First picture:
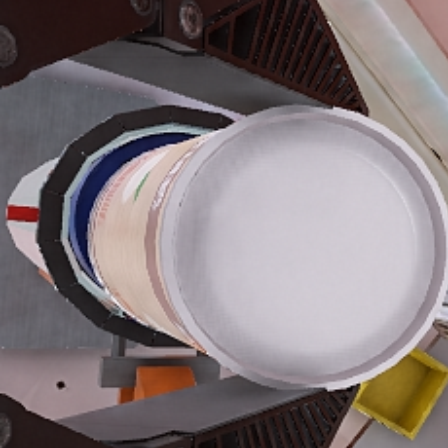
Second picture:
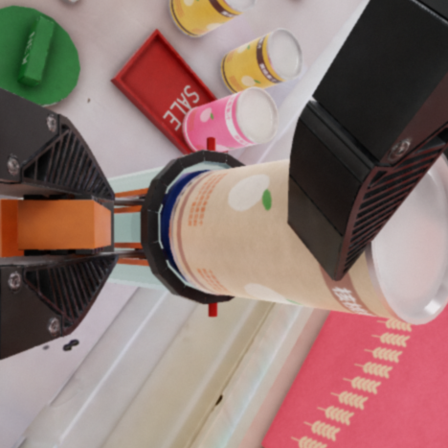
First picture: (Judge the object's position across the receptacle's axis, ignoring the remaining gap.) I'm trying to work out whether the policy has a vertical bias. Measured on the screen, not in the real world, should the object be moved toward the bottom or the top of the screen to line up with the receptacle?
Top
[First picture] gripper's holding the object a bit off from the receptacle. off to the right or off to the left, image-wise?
to the right
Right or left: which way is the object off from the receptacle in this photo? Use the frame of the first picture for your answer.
It's off to the right.
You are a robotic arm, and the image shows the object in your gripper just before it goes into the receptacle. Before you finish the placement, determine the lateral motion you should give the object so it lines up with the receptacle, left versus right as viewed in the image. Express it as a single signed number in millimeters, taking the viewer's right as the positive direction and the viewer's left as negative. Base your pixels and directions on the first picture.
-2.5 mm
